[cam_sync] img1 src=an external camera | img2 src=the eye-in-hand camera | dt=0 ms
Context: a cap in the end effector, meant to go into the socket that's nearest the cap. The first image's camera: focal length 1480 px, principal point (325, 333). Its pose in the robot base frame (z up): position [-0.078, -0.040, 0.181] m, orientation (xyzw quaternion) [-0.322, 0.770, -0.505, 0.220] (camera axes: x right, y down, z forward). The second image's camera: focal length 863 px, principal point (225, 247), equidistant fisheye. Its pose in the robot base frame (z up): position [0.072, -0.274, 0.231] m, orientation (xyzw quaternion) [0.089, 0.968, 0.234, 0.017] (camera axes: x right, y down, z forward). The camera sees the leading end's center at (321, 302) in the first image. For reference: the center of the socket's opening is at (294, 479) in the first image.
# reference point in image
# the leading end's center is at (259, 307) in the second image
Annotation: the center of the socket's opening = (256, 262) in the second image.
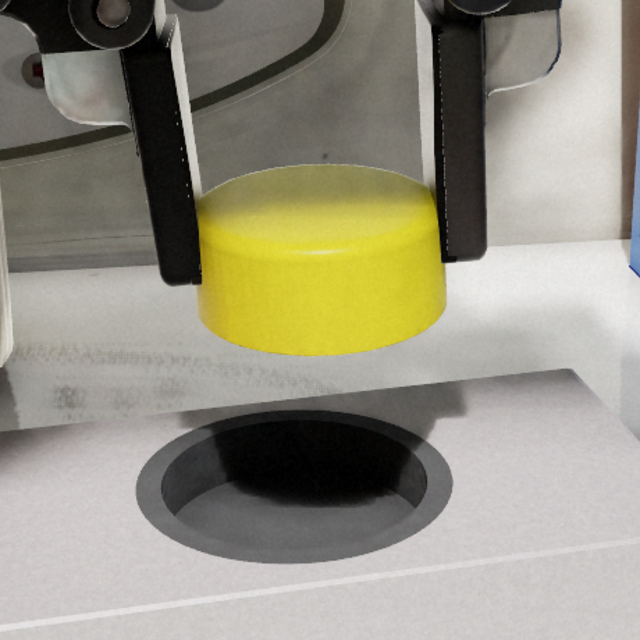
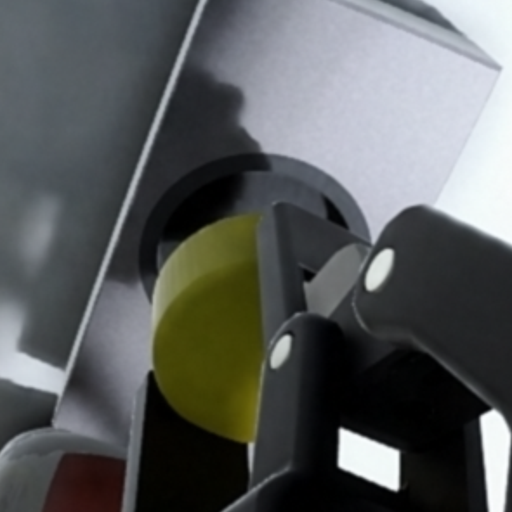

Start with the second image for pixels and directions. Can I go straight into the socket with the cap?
No. Tilt the cap's tail end 2.0 degrees nearer to the camera, pivoting on its leading end. Move the cap 6.5 mm further from the camera. Then slide it straight in.
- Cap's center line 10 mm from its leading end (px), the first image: (319, 243)
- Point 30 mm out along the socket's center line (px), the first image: (290, 310)
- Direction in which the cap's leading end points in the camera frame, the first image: [0.03, 0.90, 0.43]
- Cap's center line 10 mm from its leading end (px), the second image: (262, 337)
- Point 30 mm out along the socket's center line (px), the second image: (262, 337)
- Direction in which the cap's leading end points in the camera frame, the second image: [-0.03, -0.49, 0.87]
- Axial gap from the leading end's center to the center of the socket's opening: 29.6 mm
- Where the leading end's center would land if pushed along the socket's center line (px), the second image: (253, 236)
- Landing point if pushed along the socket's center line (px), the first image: (324, 466)
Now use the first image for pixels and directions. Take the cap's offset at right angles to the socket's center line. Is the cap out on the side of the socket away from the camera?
Yes
